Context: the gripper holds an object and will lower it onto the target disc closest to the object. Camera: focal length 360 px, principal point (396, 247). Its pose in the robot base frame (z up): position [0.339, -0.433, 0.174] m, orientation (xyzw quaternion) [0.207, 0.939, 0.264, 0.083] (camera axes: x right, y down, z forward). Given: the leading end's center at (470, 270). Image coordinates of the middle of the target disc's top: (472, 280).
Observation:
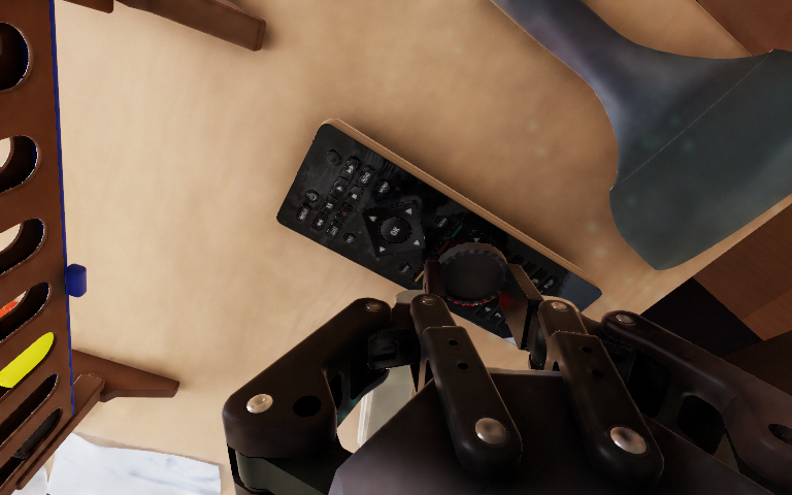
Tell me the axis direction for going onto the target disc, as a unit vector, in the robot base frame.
[0.00, 0.00, -1.00]
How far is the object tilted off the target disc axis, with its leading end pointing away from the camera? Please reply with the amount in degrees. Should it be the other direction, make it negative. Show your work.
If it were straight, the object would be seen about 36° from end-on
It's seen about 41° from end-on
Its rear end leans 41 - 36 = 5° further from the camera, so its leading end points nearer to the camera
=> -5
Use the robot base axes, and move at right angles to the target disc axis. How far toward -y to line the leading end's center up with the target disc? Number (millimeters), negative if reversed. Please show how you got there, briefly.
Move to the right ≈ -0.1 mm, along [-0.99, 0.16, 0.00]
Move further from the camera ≈ 9.2 mm, along [0.16, 0.99, 0.00]
y: -0.1 × 0.16 + 9.2 × 0.99 = 9.1 mm
=> -9.1
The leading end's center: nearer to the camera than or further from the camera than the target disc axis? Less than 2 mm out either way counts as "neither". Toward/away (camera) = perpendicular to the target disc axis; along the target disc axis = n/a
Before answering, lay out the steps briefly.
Leading end at (470, 270), target disc at (472, 280)
Gap along the axis ≈ 3.9 mm
Pushed straight on, it lands at (469, 265)
Its miss has a component of 15.5 px nearer to the camera
Scale that way ≈ 1.69 px/mm
Offset = 15.5 / 1.69 = 9.2 mm
=> Nearer
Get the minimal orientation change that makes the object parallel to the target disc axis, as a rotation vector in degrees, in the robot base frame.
[4, -2, 0]
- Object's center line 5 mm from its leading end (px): (471, 277)
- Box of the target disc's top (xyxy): [438, 251, 507, 306]
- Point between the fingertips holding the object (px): (469, 280)
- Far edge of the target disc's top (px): (478, 305)
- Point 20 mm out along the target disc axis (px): (478, 308)
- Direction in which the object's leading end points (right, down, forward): [0.05, -0.60, 0.80]
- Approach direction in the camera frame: [0.05, -0.53, 0.85]
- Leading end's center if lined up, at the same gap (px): (473, 285)
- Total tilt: 5°
